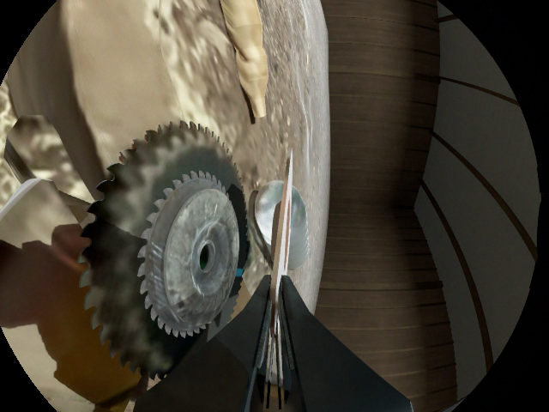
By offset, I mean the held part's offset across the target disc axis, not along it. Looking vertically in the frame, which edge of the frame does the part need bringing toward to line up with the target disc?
The bottom edge
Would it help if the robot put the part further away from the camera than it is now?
No
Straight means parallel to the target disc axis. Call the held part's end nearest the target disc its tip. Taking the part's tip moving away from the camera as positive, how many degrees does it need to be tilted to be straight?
7.4°
